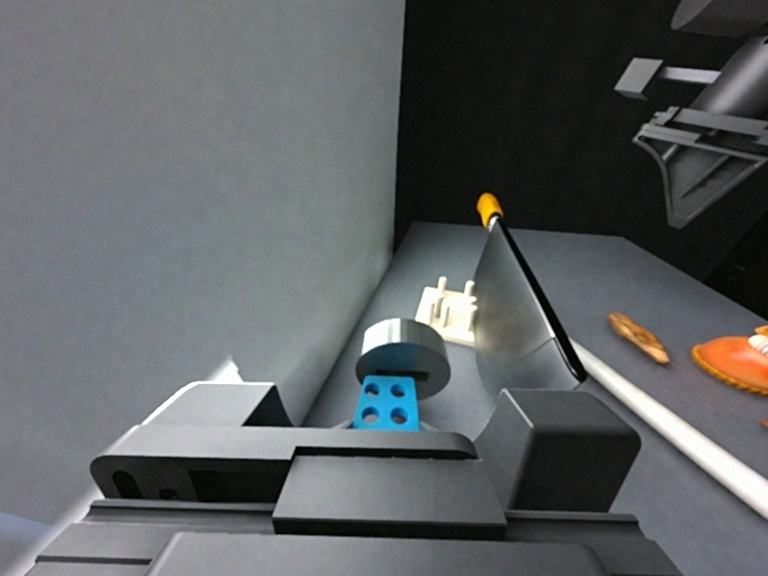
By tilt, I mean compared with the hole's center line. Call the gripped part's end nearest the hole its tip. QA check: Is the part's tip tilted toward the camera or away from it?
The tip is tilted 8° away from the camera.
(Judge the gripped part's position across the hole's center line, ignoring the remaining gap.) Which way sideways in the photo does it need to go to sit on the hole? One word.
right
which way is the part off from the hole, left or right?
left
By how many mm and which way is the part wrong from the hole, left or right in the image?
10.6 mm left
